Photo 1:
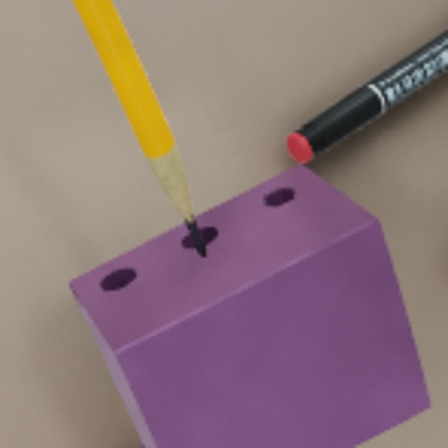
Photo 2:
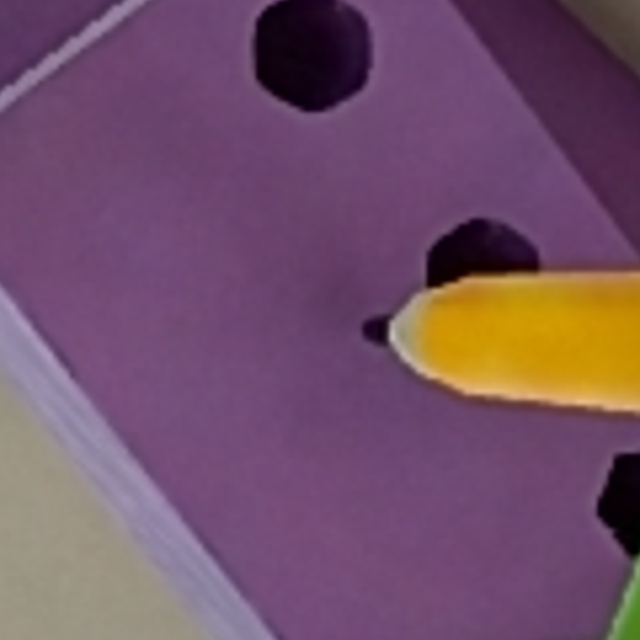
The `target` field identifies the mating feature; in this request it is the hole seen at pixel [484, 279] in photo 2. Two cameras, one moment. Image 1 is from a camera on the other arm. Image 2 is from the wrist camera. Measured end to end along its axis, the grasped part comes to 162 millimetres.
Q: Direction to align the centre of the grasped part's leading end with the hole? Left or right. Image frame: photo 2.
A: Right
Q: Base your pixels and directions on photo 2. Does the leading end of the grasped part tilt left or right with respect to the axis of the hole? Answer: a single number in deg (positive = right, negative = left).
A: -1
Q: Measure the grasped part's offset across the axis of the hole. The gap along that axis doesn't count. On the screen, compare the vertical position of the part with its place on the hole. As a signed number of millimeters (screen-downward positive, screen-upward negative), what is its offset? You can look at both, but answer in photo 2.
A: +4 mm
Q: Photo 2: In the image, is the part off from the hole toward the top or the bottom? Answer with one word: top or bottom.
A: bottom
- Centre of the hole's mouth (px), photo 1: (199, 237)
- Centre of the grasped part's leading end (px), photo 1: (204, 256)
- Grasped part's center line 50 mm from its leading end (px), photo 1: (112, 44)
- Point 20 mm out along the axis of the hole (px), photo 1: (165, 159)
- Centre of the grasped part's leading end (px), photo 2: (370, 330)
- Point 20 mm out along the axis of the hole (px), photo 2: (562, 278)
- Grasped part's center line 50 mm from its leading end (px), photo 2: (591, 340)
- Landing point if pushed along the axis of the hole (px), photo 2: (370, 330)
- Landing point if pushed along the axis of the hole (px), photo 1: (204, 256)
